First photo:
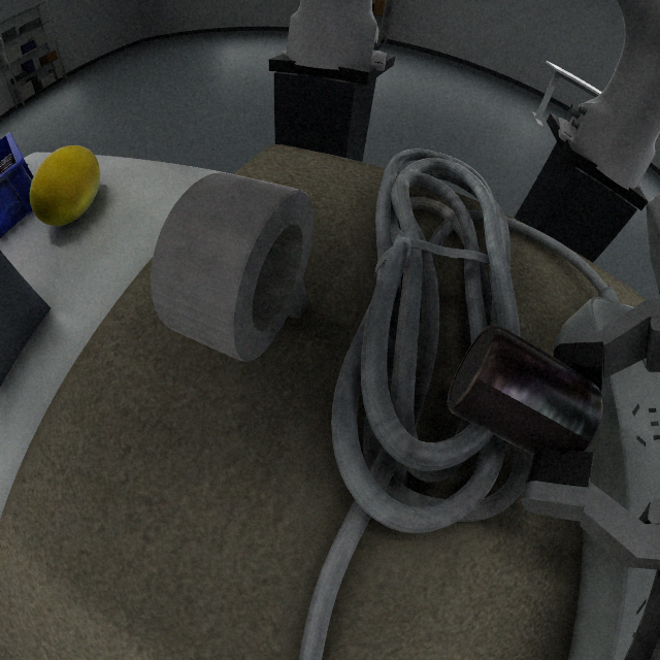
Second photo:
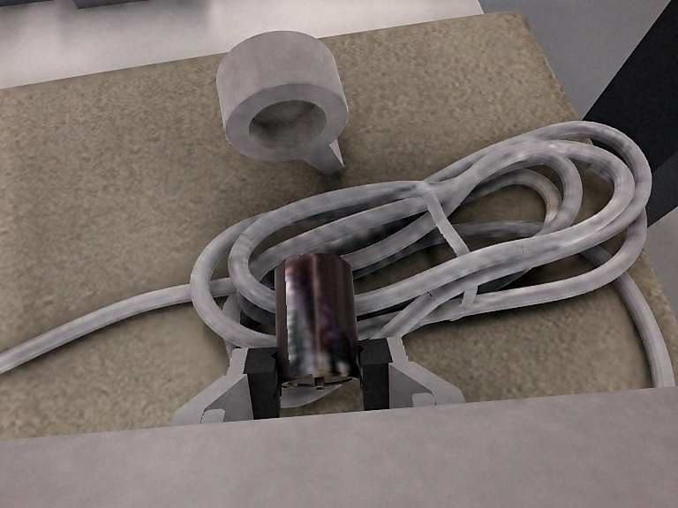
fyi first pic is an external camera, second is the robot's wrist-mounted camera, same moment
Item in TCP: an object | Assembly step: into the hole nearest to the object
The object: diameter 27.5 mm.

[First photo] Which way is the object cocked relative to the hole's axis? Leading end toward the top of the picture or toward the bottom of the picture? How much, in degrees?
Up, 7°
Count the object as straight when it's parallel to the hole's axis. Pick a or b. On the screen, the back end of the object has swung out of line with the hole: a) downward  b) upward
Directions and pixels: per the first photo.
a
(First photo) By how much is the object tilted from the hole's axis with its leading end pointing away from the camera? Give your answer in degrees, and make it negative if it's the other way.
5
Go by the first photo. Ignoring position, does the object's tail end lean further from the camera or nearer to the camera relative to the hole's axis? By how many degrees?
Nearer, 5°
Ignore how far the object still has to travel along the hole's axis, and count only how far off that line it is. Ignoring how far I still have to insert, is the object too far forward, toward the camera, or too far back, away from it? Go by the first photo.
It's too far back.
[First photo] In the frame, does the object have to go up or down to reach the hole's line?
It has to go up in the frame.
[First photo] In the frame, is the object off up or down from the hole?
down
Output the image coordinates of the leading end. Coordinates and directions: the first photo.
(469, 365)
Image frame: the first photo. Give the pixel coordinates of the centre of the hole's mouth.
(279, 278)
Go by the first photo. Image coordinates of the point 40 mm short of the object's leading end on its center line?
(572, 423)
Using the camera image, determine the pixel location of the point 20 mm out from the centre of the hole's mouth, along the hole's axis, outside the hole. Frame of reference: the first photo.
(349, 303)
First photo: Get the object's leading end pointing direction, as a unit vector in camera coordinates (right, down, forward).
[-0.87, -0.46, 0.19]
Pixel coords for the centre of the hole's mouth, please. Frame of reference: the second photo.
(288, 126)
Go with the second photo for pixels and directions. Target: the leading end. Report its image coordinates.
(313, 265)
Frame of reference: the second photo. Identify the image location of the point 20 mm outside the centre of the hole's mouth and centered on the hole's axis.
(297, 170)
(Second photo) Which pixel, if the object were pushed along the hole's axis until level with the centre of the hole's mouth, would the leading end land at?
(284, 135)
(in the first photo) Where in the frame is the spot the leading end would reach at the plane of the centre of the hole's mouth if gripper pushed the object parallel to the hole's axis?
(277, 294)
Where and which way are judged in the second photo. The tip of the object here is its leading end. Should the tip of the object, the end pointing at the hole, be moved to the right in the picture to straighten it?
No
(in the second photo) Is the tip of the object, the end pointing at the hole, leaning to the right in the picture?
Yes
